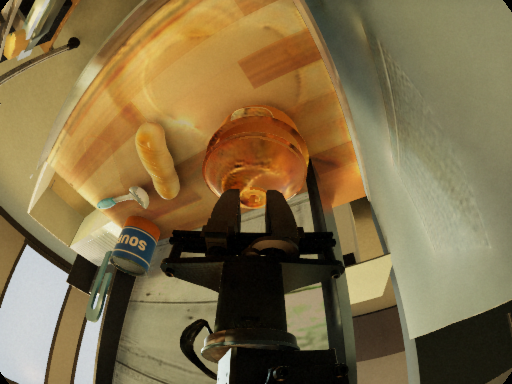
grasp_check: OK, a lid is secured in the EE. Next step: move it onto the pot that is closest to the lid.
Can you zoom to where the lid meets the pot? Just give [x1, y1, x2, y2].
[190, 40, 390, 240]
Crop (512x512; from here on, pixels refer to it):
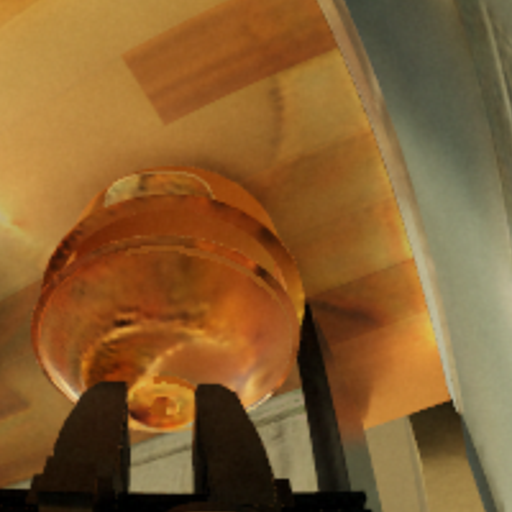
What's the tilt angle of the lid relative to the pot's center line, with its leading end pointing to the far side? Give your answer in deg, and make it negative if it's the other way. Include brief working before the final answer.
If it were straight, the lid would be seen about 41° from end-on
It's seen about 45° from end-on
Its tail end leans 45 - 41 = 4° to the far side, so its leading end points to the near side
So: -4
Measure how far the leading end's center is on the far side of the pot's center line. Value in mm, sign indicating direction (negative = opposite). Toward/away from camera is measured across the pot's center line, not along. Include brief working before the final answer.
Leading end at x=164, y=348, pot at x=171, y=314
Gap along the axis ≈ 18.1 mm
Pushed straight on, it lands at x=167, y=312
Its miss has a component of 1.7 px to the near side
Scale that way ≈ 2.35 px/mm
Offset = 1.7 / 2.35 = 0.7 mm
So: -0.7
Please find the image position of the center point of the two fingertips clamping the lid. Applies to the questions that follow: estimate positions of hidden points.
x=163, y=414
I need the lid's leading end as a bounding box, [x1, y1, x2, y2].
[30, 235, 299, 428]
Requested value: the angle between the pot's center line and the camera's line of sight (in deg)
38
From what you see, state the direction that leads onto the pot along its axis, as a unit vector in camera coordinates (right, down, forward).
[0.04, -0.71, 0.70]
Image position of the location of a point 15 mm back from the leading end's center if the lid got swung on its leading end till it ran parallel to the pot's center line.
x=162, y=381
